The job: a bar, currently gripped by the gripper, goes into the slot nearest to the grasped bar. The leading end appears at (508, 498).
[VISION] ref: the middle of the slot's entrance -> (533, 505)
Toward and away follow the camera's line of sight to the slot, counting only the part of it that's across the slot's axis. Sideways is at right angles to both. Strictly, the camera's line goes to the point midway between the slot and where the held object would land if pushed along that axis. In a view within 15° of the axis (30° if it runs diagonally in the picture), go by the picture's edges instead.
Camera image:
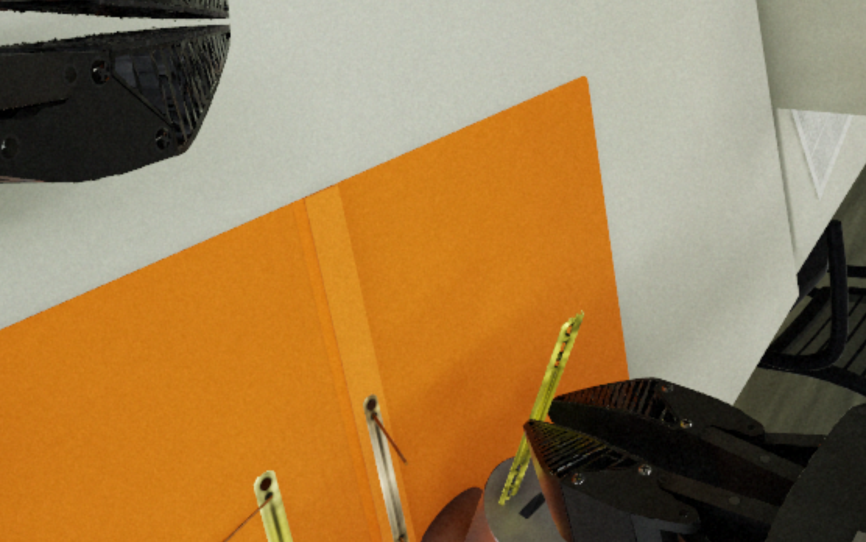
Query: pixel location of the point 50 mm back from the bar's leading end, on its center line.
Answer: (529, 440)
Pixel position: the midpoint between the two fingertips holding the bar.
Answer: (537, 420)
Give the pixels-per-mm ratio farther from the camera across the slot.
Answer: 2.0
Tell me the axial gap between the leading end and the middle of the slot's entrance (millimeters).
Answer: 1 mm
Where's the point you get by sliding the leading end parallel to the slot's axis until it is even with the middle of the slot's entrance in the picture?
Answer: (508, 499)
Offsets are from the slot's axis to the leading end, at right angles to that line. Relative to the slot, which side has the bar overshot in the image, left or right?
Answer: Left
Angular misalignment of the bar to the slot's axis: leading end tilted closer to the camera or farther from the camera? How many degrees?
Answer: Closer, 1°
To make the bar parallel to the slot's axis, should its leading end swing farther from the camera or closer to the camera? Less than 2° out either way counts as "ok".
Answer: ok
